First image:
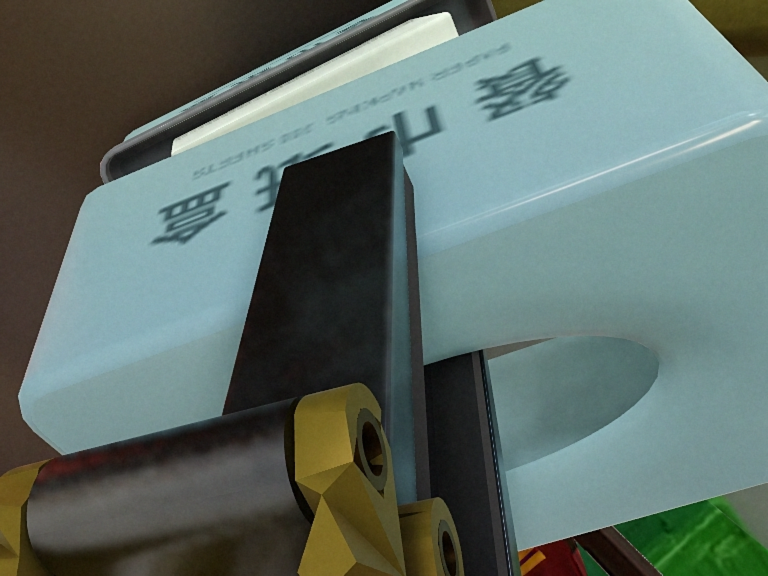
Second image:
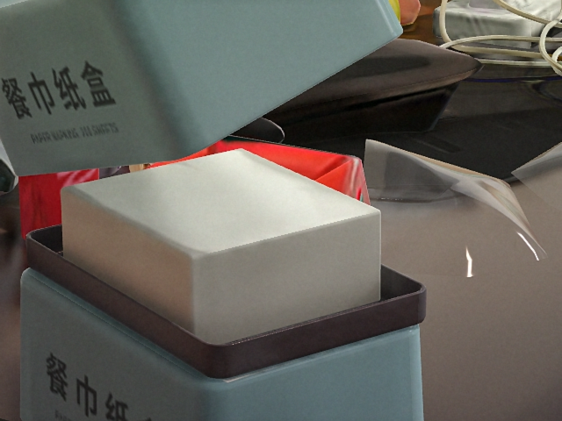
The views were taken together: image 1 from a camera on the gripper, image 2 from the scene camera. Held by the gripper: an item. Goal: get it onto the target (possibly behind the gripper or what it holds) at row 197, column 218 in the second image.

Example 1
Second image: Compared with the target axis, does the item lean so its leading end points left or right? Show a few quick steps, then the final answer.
Leading end at [201, 106]
30 mm back along its center line: [170, 39]
If it were straight, that would be at [199, 34]
The difference has a component of 30.2 px left
At about 2.51 px/mm, that's 30.2 / 2.51 = 12.0 mm
Its back end leans asin(12.0 / 30) = 24° that way, so its leading end points right
So: Right
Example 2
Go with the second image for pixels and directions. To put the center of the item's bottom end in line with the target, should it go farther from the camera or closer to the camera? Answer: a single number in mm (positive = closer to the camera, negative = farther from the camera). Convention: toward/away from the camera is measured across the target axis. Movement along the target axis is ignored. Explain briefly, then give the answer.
The second image: leading end at [201, 106], target at [218, 197]
The first image: leading end at [417, 251], target at [373, 205]
Let g be the gap along the axis, d the offset away from the second image's camera, and s the offset to the right in the second image
s ≈ -6.1 mm
In the second image it looks 36.8 mm out along the axis: 0.94 g + 0.33 d = 36.8
In the first image it looks 18.3 mm out along the axis: 0.3 g - 0.83 d - 0.47 s = 18.3
Solving: g = 40.5 mm, d = -3.9 mm
So: -3.9
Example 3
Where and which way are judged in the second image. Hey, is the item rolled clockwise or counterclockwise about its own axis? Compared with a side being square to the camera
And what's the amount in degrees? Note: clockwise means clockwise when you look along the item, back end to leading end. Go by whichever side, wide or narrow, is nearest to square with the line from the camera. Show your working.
Across its leading end, its midline runs from [89, 169] to [306, 47]
Square to the camera, that would run from [74, 165] to [328, 47]
So it's rolled about 27° counterclockwise
So: Counterclockwise, 27°
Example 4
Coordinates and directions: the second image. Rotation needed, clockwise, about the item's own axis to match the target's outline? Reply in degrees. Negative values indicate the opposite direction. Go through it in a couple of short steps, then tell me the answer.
Across its leading end, its midline runs from [89, 169] to [306, 47]
Matched to the target, that would run from [89, 169] to [306, 47]
So it's rolled about 0°
So: 0
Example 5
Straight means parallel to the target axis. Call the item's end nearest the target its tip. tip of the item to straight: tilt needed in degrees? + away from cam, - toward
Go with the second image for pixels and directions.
+7°
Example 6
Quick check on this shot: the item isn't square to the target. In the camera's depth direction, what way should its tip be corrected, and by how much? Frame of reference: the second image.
Away from the camera, 7°
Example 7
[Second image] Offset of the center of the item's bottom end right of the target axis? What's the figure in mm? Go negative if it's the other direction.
-6.1
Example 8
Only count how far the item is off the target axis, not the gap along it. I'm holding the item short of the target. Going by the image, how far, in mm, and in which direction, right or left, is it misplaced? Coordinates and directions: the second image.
6.1 mm, left
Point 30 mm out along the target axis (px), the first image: [397, 223]
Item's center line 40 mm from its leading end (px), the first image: [436, 346]
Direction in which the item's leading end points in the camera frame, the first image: [-0.08, -0.64, 0.76]
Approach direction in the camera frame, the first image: [-0.26, -0.29, 0.92]
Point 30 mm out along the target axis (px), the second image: [216, 127]
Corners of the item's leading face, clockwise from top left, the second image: [8, 178], [213, 64], [415, 27], [185, 160]
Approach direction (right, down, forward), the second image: [0.01, 0.94, 0.34]
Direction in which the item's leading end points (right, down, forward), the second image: [0.41, 0.89, 0.21]
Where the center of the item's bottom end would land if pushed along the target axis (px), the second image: [203, 201]
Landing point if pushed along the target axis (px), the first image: [381, 223]
